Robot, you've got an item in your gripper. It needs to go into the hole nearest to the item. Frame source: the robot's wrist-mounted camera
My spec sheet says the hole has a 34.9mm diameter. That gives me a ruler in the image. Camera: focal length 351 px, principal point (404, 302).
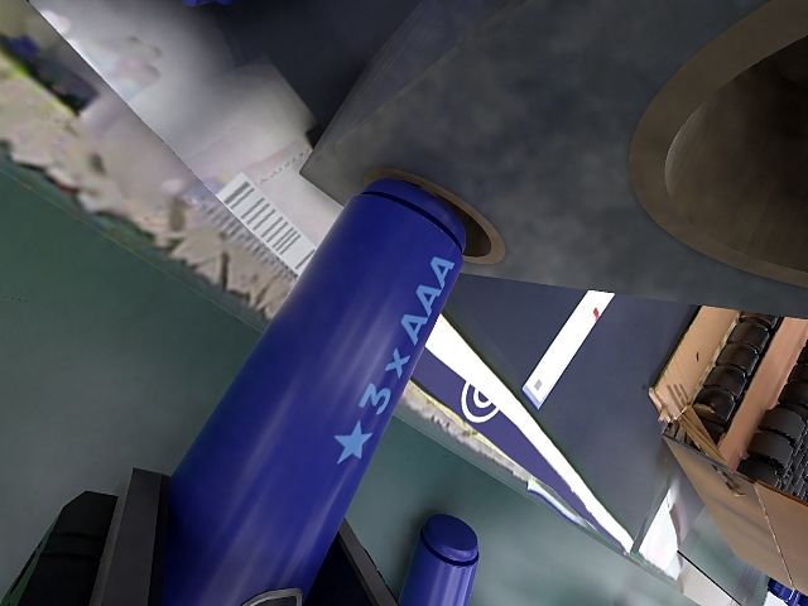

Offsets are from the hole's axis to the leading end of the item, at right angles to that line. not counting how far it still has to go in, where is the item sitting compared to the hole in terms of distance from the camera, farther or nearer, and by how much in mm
nearer, 5.1 mm
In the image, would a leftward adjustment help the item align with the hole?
No
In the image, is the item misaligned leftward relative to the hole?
Yes
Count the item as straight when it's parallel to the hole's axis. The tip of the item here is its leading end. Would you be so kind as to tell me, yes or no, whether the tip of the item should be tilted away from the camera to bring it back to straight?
No
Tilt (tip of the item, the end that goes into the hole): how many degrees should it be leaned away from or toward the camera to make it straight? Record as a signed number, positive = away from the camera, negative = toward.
-4°
